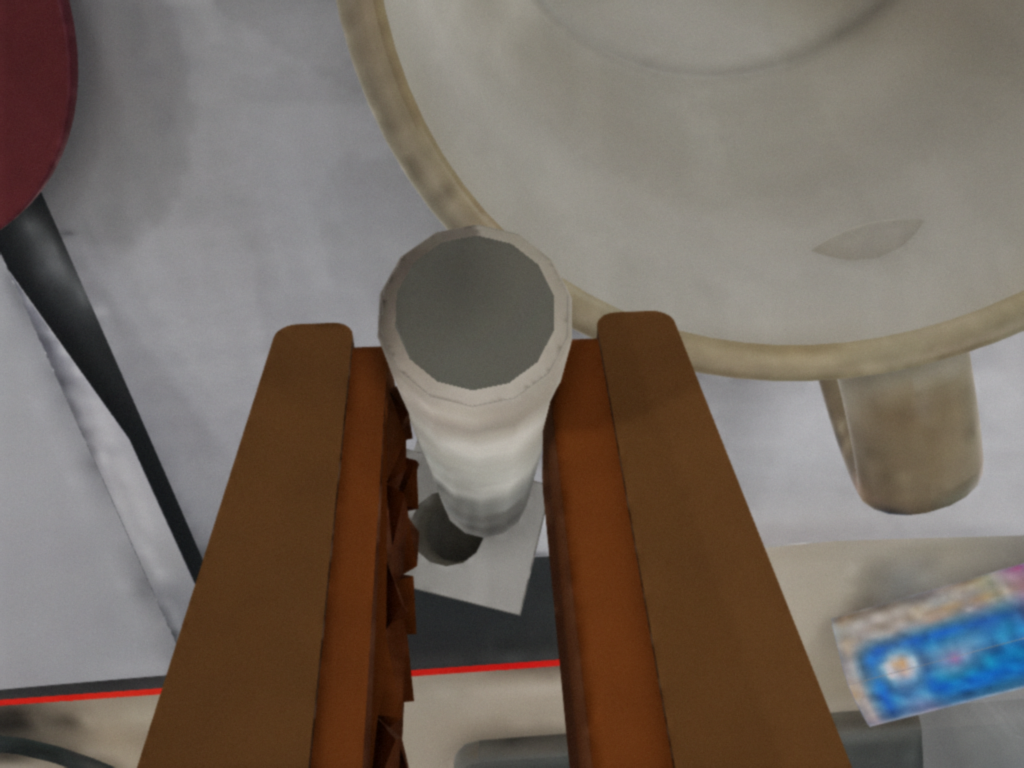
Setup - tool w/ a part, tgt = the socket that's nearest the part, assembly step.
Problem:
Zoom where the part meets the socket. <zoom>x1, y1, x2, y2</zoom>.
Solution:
<zoom>330, 380, 600, 650</zoom>
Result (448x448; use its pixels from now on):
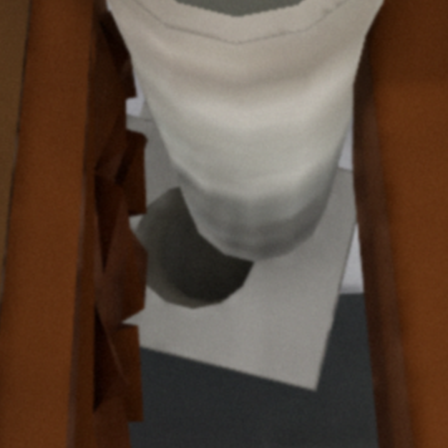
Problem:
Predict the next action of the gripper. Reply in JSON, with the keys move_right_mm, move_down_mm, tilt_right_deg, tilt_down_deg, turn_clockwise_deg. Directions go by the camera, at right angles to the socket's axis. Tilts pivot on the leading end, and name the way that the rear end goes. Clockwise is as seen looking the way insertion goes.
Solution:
{"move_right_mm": -5.1, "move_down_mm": 2.9, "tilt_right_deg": 0, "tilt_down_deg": 4, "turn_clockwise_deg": 0}
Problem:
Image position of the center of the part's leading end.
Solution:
[257, 191]
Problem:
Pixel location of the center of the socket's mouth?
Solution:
[195, 245]
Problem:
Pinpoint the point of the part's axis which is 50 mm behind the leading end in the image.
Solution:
[247, 13]
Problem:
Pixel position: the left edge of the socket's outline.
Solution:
[132, 245]
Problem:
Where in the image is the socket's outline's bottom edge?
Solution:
[194, 308]
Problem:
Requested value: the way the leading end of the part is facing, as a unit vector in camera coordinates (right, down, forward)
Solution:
[-0.02, 0.23, 0.97]
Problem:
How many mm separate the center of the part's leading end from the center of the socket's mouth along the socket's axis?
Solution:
Hard to tell when looking along the axis: roughly 25 to 40 mm. A look from the side would help.
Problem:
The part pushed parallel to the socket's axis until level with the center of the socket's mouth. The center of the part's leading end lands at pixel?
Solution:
[259, 209]
